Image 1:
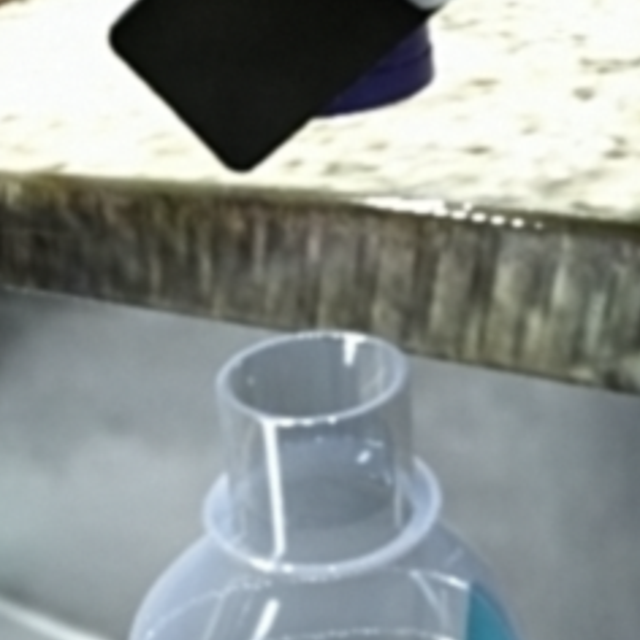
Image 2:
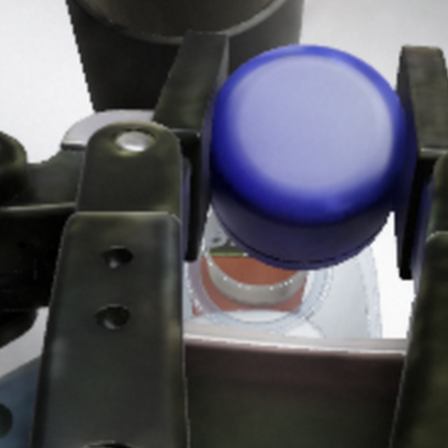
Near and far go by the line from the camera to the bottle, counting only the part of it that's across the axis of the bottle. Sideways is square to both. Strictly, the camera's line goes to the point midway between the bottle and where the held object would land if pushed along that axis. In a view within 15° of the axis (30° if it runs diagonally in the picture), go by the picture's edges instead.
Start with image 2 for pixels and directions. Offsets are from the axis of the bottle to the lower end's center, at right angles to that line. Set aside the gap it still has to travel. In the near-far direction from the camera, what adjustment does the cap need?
Move it farther from the camera.
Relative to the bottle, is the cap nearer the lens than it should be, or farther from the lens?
Nearer
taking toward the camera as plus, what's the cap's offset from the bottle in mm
+3 mm
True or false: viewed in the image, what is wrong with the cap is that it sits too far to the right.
True
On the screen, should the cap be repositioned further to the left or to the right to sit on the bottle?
It should be repositioned further to the left.
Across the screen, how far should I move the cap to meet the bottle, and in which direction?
7 mm to the left
